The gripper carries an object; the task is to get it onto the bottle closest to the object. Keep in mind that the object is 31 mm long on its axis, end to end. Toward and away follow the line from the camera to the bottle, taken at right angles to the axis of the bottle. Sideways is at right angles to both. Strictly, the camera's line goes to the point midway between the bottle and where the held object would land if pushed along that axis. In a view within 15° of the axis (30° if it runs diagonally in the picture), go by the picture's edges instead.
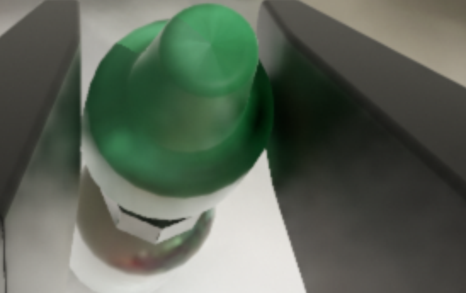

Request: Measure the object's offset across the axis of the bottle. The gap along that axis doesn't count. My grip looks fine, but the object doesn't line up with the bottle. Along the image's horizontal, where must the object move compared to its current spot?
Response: To the right of it.

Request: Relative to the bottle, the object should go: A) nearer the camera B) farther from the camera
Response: B

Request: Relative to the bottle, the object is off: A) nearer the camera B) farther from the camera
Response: A

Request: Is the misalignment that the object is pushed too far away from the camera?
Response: No

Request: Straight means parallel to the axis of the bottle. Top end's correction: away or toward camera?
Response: away
